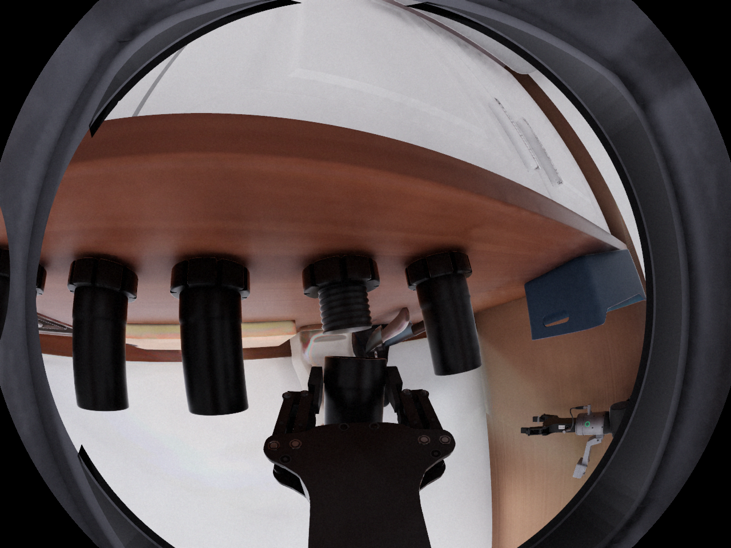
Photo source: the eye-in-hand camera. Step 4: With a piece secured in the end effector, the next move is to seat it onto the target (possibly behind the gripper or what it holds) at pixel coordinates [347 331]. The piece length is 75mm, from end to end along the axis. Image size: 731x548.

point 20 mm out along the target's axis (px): (351,359)
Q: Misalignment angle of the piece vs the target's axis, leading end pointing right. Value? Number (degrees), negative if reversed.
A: 11
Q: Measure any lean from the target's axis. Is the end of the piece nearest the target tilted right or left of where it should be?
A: right
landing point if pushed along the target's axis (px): (351,330)
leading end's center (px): (355,357)
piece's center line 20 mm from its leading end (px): (354,385)
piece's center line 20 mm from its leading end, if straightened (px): (360,385)
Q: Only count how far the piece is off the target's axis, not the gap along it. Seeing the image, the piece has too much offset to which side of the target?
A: The right
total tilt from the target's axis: 11 deg
